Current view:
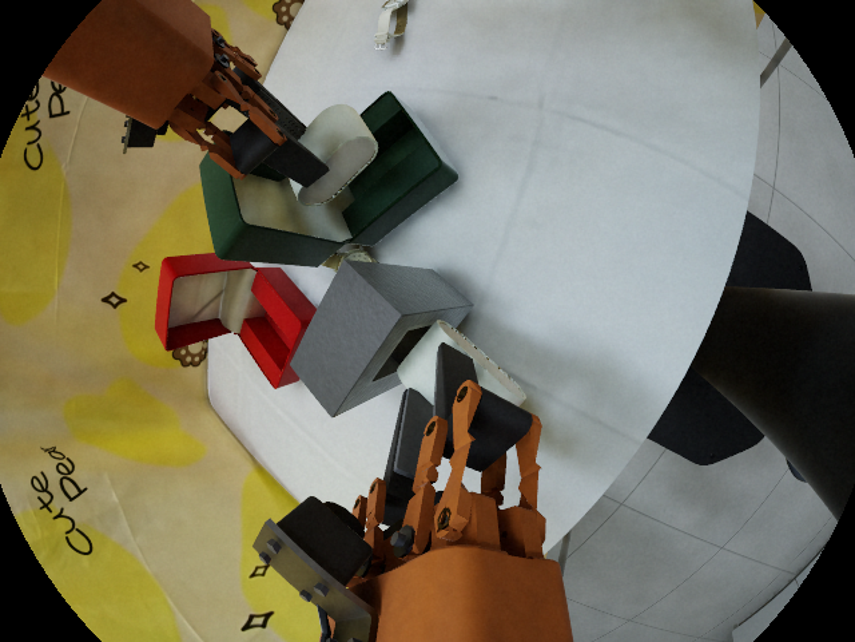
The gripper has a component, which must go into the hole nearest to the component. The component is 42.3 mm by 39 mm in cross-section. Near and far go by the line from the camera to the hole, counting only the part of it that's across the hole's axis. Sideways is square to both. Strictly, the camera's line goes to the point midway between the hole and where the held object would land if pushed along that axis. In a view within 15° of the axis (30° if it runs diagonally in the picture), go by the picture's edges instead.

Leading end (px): (419, 343)
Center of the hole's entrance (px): (405, 352)
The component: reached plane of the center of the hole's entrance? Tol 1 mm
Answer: Yes
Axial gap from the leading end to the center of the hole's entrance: 0.0 mm
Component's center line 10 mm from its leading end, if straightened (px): (429, 353)
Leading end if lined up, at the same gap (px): (405, 352)
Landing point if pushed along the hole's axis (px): (419, 343)
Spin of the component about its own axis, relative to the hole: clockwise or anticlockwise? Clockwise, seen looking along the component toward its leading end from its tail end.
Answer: Clockwise
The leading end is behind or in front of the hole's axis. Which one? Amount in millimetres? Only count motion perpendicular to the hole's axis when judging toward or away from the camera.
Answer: Unclear from this view: probably between 0.0 mm and 14.0 mm behind. I'd look again from closer, or from another side.
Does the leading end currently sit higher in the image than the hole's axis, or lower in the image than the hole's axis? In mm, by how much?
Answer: 10.5 mm higher
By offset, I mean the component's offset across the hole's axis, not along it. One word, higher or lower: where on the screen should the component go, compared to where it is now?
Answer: lower
